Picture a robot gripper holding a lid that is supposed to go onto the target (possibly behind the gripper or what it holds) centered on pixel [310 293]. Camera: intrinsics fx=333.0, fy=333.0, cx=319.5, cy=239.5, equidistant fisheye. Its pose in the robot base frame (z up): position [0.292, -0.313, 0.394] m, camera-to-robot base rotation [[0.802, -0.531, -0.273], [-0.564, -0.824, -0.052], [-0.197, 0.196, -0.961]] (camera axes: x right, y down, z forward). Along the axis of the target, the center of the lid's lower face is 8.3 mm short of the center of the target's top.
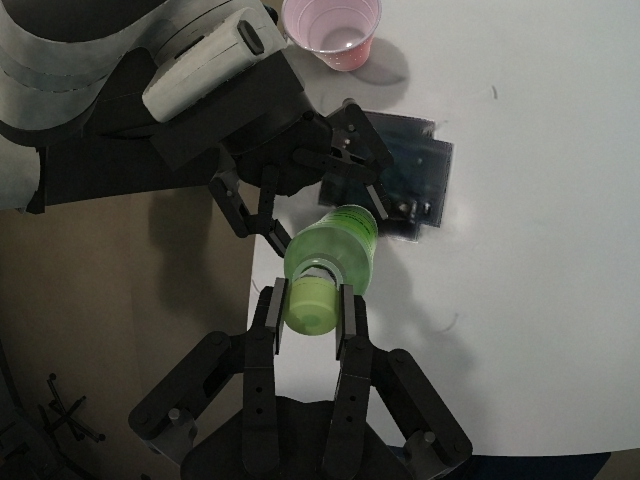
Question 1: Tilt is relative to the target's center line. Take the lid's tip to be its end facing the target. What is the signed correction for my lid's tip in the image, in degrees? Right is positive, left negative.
8°
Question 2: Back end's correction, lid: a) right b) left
b
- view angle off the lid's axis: 47 degrees
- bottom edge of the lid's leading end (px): (313, 312)
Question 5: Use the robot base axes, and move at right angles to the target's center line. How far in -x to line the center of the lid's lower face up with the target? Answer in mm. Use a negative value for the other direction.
3.5
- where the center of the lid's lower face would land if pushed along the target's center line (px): (315, 290)
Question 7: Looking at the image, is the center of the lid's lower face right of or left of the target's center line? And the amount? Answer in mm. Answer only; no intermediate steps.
3.0 mm right
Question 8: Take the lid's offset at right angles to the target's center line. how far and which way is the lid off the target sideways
3.0 mm right
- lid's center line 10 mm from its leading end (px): (311, 309)
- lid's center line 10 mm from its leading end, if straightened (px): (308, 302)
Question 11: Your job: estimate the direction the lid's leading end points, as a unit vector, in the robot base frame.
[0.13, 0.43, -0.89]
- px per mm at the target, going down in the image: 1.6
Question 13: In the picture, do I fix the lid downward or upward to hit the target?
Fix it downward in the picture.
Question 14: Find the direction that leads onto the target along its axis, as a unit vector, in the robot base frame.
[0.00, 0.00, -1.00]
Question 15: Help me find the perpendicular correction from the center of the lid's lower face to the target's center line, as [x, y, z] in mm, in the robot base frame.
[-3.5, 0.1, 0.0]
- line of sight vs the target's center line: 24 degrees
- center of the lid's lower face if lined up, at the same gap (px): (307, 298)
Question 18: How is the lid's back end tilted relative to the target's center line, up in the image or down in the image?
down
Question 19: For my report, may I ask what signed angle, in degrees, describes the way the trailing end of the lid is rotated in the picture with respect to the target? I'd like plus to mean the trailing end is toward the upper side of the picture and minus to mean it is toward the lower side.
-26°
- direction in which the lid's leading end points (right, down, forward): [0.04, -0.60, 0.80]
